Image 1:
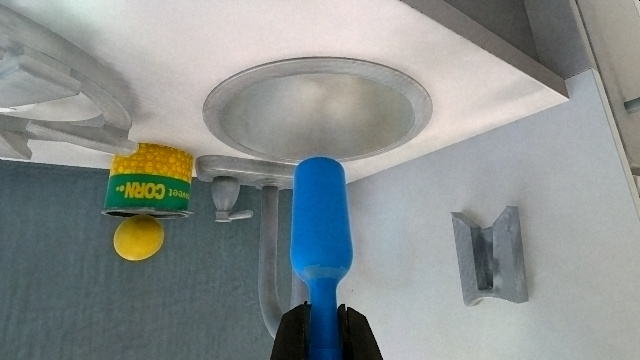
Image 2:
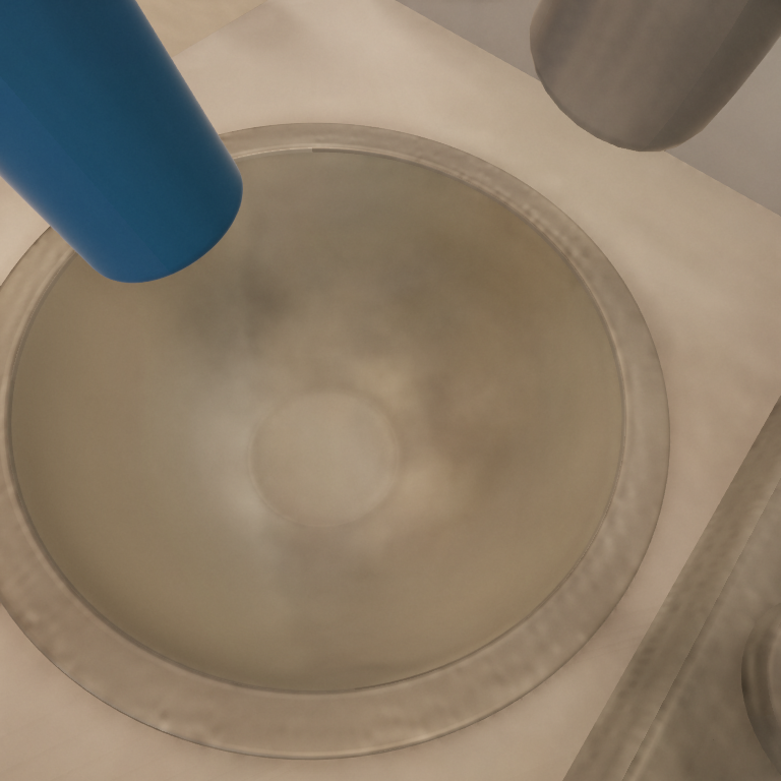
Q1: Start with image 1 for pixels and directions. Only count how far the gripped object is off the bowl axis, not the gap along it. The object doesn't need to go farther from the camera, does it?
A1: Yes, it does.

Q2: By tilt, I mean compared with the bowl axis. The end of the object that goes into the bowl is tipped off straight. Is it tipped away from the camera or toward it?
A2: away

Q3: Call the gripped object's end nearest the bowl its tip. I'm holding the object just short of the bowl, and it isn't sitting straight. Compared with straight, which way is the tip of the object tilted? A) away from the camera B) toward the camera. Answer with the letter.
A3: A
